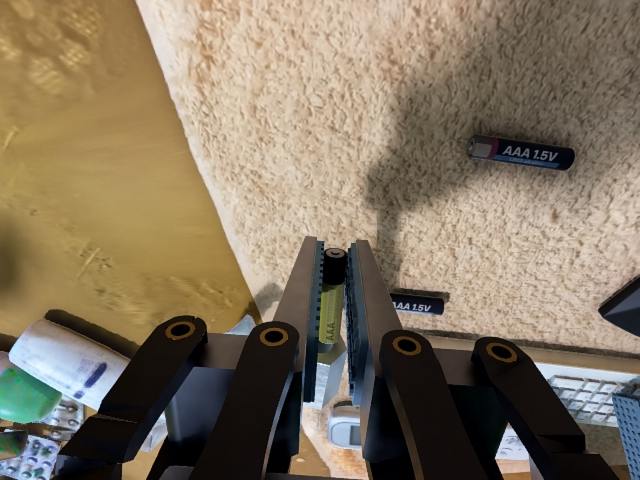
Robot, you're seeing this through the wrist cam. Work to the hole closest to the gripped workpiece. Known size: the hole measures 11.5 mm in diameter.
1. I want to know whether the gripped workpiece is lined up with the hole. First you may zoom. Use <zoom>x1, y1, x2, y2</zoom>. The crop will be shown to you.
<zoom>270, 260, 370, 360</zoom>
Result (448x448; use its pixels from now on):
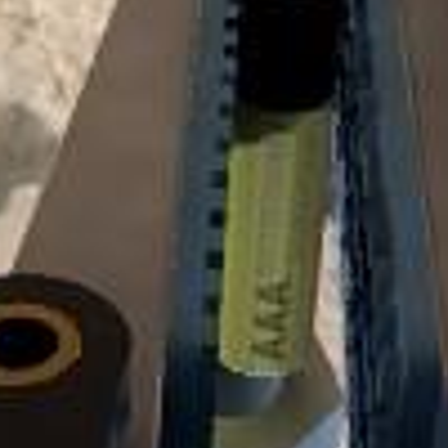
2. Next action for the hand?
Swing the gripped workpiece's tail end 4.1° to the right and 6.0° nearer to the camera, pivoting on its leading end. Move the gripped workpiece 3.0 mm to the left and 2.2 mm nearer to the camera. Then push it straight in.
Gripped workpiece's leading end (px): (260, 344)
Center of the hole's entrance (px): (225, 370)
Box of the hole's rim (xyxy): [167, 326, 282, 417]
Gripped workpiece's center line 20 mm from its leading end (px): (274, 180)
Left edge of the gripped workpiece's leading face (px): (209, 337)
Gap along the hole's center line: 2.2 mm
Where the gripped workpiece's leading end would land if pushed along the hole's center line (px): (257, 359)
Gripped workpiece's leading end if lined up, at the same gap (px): (227, 355)
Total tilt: 7.3°
